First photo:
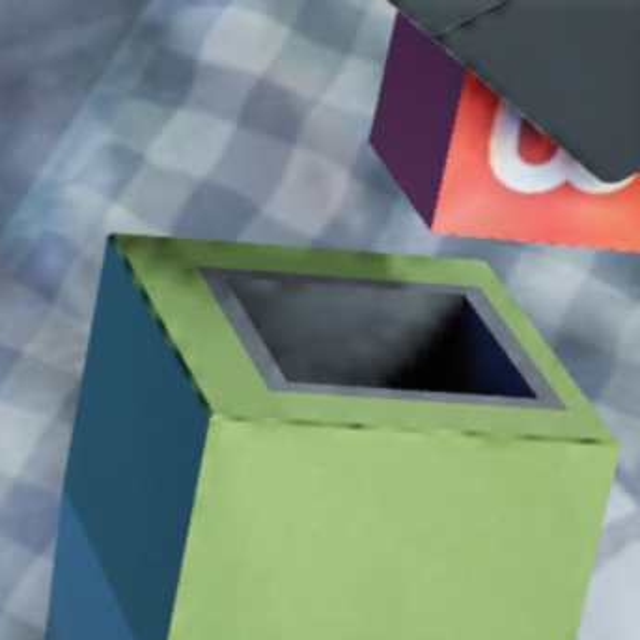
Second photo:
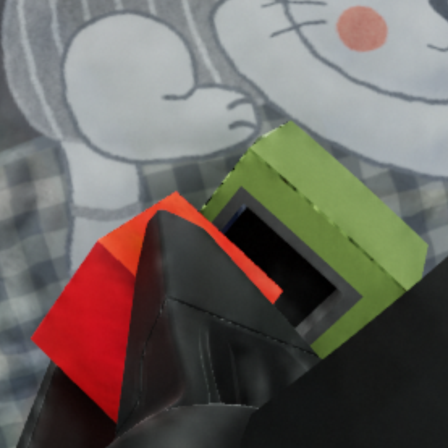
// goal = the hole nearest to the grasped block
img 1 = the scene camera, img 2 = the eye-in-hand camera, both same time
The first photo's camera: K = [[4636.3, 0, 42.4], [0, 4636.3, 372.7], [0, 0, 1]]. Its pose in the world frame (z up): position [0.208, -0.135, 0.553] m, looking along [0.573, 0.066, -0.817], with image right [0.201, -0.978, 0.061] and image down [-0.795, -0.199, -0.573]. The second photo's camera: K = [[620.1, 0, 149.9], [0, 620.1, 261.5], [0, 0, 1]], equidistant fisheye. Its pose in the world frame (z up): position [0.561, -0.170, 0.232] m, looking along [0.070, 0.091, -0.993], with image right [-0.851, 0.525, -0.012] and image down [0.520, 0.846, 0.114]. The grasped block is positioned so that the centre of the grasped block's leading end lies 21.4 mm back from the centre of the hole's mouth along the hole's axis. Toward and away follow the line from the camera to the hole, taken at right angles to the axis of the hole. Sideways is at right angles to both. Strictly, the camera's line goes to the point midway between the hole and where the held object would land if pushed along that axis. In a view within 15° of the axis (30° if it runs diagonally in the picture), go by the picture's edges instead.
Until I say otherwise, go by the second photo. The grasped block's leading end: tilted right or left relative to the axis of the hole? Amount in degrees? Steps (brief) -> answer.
Leading end at (190, 285)
20 mm back along its center line: (145, 326)
If it were straight, that would be at (146, 327)
The difference has a component of 1.4 px left
At about 5.24 px/mm, that's 1.4 / 5.24 = 0.3 mm
Its tail end leans asin(0.3 / 20) = 1° that way, so its leading end points right
Final answer: right, 1°

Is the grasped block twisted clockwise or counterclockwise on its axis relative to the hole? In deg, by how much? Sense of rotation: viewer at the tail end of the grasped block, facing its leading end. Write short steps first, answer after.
Across its leading end, its midline runs from (140, 238) to (240, 332)
Matched to the hole, that would run from (140, 238) to (240, 331)
So it's rolled about 1° clockwise
Final answer: clockwise, 1°

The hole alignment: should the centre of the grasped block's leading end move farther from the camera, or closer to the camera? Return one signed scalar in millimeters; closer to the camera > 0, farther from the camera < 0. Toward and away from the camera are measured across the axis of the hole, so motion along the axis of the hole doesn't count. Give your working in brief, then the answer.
The second photo: leading end at (190, 285), hole at (254, 292)
The first photo: leading end at (512, 197), hole at (378, 336)
Let g be the gap along the axis, d the offset away from the second photo's camera, and s the offset to the right in the second photo
s ≈ -12.2 mm
In the second photo it looks 7.3 mm out along the axis: 0.53 g + 0.85 d + 0.06 s = 7.3
In the first photo it looks 20.2 mm out along the axis: 0.93 g + 0.34 d - 0.13 s = 20.2
Solving: g = 21.5 mm, d = -3.9 mm
Final answer: -3.9
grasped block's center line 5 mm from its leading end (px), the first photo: (521, 160)
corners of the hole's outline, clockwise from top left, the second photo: (243, 203), (345, 296), (263, 372), (172, 289)
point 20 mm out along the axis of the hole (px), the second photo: (224, 330)
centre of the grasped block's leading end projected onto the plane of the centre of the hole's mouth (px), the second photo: (226, 249)
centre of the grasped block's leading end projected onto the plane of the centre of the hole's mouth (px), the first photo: (479, 355)
